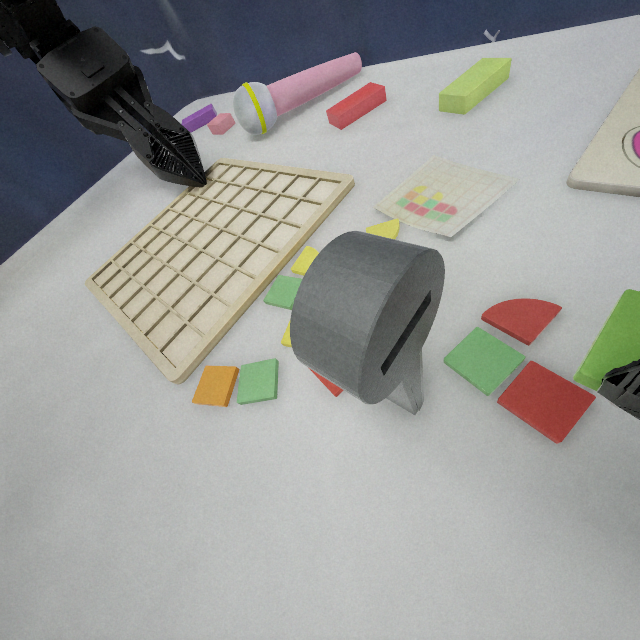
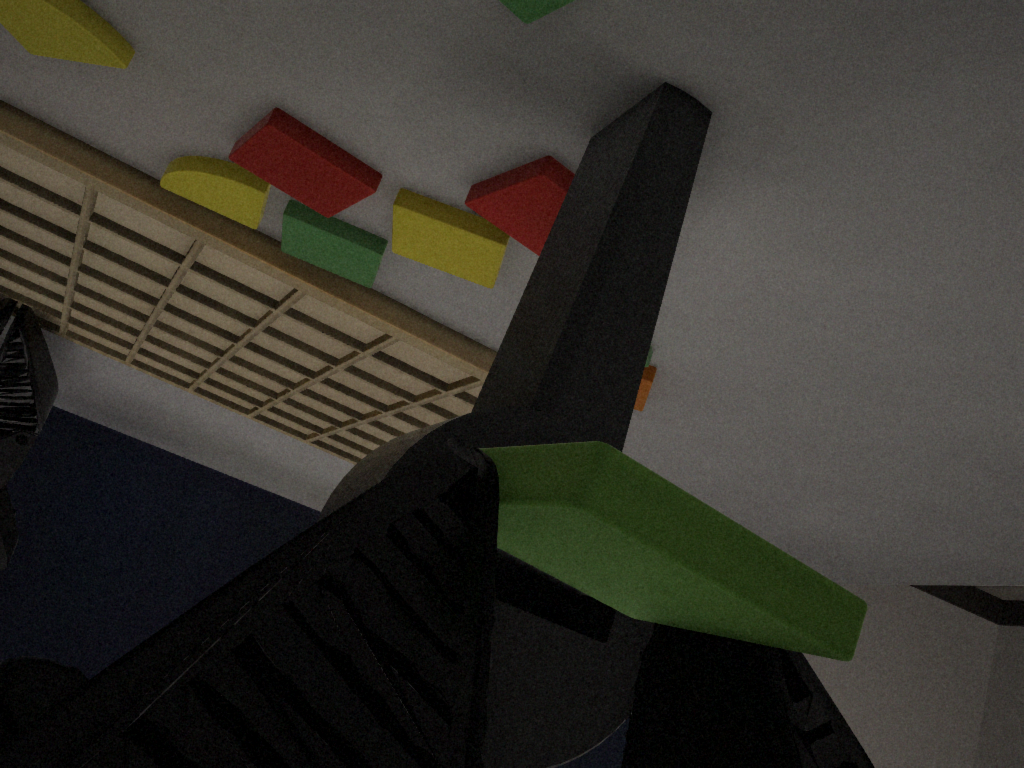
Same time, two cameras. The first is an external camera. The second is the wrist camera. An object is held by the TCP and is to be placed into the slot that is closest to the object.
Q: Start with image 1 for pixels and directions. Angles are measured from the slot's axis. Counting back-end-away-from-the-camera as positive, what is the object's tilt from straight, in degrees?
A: -4 degrees
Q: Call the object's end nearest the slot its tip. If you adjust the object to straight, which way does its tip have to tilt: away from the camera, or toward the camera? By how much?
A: Toward the camera, 4 degrees
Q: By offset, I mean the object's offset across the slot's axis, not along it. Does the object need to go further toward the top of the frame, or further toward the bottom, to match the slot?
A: Further toward the bottom
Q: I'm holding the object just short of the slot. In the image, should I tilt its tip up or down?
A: Down
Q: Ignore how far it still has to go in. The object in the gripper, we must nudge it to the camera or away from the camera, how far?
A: To the camera, 7.9 mm.
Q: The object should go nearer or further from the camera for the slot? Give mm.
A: Nearer, 7.9 mm.
